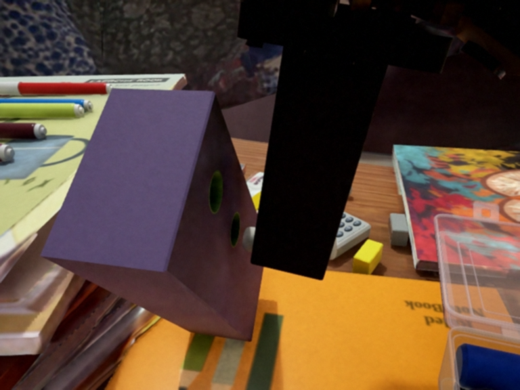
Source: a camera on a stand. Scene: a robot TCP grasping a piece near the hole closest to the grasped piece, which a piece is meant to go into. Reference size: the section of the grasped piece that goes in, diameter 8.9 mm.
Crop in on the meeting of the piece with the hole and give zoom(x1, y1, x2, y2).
zoom(190, 180, 290, 280)
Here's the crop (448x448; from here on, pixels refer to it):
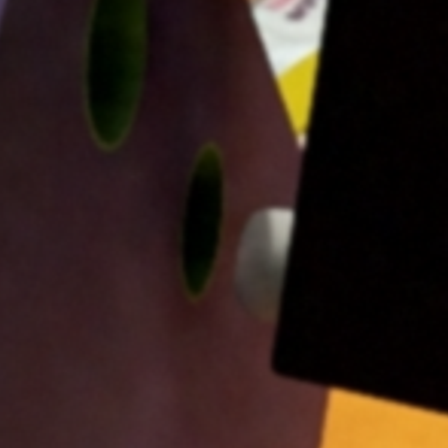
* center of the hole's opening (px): (203, 221)
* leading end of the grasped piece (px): (237, 263)
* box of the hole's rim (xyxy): [182, 147, 222, 295]
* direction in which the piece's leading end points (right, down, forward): [-0.98, -0.06, 0.20]
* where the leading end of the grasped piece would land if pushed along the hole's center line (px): (205, 259)

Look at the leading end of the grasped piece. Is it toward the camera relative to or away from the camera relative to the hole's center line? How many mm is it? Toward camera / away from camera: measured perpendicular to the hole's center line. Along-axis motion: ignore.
away, 1.8 mm

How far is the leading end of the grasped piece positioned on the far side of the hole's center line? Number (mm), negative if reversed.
+1.8

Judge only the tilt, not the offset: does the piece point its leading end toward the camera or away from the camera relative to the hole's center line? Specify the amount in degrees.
away, 1°

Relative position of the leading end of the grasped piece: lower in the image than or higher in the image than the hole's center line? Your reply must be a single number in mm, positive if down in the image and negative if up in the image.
+2.9

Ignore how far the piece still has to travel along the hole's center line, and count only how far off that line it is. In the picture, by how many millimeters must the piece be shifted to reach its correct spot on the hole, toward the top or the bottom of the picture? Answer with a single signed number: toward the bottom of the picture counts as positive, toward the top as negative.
-2.9 mm
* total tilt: 1°
